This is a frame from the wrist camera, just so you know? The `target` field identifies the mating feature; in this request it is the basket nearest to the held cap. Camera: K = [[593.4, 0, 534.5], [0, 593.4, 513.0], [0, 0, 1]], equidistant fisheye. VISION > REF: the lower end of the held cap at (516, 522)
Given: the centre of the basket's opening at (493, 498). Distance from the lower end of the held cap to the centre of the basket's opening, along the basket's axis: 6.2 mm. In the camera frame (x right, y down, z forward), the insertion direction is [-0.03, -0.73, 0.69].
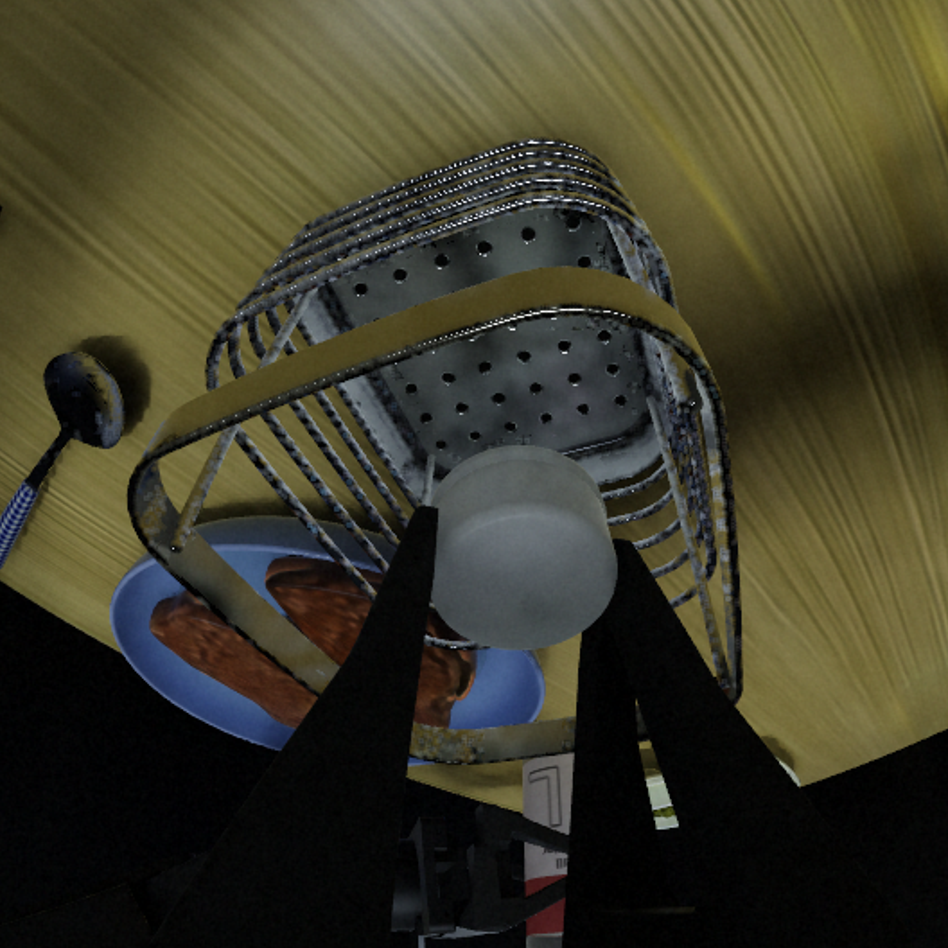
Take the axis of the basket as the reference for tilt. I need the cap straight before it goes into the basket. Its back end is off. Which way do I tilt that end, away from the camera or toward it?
Away from the camera.

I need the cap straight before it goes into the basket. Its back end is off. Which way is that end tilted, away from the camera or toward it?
Toward the camera.

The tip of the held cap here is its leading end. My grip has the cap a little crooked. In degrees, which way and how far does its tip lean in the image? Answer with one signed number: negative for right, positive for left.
3°

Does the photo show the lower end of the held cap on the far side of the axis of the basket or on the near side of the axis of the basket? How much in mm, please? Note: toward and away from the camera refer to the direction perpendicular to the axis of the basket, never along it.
Near side, 0.4 mm

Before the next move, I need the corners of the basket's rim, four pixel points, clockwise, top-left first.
(179, 355), (634, 180), (714, 598), (427, 656)

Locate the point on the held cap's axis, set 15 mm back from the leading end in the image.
(522, 577)

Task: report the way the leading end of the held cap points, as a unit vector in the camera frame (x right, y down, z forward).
[-0.09, -0.56, 0.82]

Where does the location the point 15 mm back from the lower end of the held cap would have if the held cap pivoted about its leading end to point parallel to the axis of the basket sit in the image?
(517, 590)

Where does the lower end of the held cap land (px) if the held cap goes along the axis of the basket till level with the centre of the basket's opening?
(516, 497)

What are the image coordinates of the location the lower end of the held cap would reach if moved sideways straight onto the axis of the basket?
(492, 523)

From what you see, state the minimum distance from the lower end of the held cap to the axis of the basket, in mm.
4.3 mm
